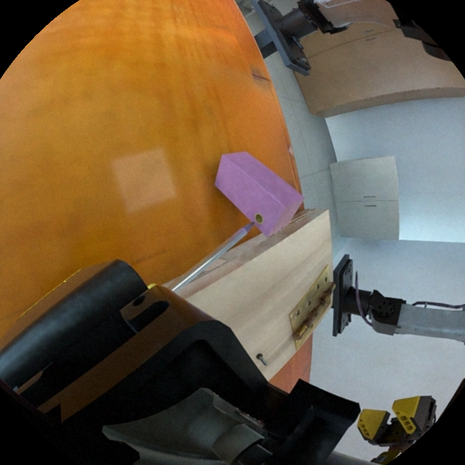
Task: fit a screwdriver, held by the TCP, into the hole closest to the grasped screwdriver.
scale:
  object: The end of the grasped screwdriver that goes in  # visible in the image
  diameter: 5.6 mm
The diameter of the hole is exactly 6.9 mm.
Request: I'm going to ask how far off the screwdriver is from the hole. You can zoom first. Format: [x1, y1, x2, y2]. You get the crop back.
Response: [190, 180, 290, 280]
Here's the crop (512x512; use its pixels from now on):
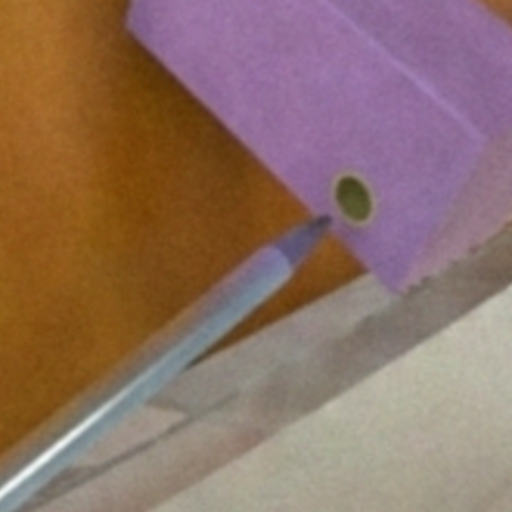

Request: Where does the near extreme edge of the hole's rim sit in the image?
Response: [368, 191]

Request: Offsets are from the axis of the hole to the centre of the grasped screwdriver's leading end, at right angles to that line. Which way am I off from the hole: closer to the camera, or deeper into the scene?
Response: Deeper into the scene.

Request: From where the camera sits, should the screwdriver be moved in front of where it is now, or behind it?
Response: in front

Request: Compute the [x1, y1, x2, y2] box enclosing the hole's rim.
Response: [335, 175, 371, 221]

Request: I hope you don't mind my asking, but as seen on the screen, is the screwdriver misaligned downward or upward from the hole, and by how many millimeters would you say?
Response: Downward, 1.1 mm

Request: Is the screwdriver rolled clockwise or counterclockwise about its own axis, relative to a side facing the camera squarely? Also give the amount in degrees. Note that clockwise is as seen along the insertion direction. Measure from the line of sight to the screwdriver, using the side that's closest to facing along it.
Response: Can't tell exactly from this view: probably between 6.0 degrees clockwise and 21.0 degrees counterclockwise. I'd look again from closer, or from another side.

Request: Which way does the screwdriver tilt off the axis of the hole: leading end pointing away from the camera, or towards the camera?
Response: away

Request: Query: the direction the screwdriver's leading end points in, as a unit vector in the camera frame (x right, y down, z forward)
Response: [0.64, -0.50, 0.58]

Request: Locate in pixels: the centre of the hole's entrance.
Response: [353, 198]

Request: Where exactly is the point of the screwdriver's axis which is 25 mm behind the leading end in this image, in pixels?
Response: [218, 310]

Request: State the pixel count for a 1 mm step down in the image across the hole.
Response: 7.0

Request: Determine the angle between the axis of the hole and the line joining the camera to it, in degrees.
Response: 46.7

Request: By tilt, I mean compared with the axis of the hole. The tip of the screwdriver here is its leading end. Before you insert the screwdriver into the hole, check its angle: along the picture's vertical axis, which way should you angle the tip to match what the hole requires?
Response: Down

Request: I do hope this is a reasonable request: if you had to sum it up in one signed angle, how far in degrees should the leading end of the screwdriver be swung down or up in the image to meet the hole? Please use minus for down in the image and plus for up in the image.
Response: -10.2°

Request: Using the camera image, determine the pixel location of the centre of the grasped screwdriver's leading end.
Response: [329, 219]

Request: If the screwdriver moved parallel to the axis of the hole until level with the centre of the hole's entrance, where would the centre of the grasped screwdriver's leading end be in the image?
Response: [342, 212]

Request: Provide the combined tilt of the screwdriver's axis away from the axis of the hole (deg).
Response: 10.3

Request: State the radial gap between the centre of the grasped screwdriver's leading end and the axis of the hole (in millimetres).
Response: 3.5
